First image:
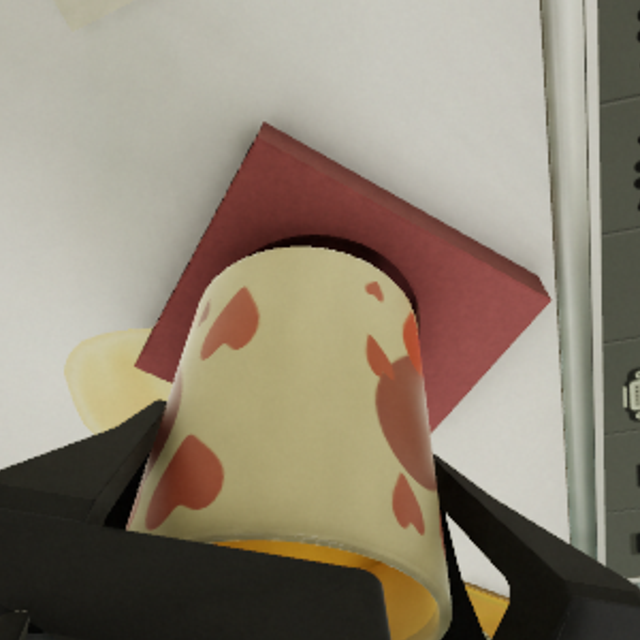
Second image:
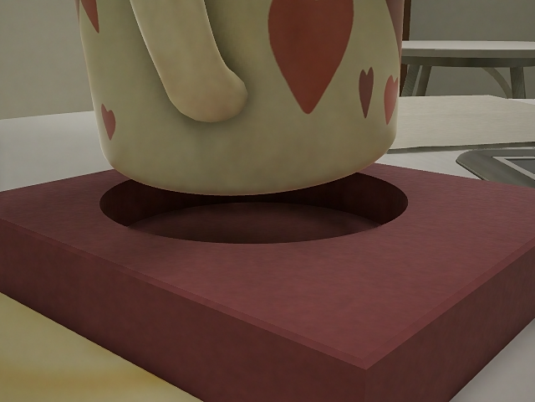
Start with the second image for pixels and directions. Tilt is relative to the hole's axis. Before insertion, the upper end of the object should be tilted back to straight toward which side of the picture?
Right
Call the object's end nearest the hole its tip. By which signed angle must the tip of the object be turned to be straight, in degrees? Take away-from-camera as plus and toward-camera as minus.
-10°
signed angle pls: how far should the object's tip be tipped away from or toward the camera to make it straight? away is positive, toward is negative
-10°
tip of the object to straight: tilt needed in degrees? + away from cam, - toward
-10°
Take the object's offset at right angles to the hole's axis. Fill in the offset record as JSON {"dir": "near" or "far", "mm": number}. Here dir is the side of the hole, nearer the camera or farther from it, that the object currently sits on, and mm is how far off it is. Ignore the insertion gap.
{"dir": "far", "mm": 8.9}
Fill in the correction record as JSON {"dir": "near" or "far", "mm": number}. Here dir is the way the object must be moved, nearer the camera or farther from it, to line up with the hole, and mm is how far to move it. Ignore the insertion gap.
{"dir": "near", "mm": 8.9}
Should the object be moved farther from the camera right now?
No
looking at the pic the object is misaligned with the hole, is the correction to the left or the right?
to the right
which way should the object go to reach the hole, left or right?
right
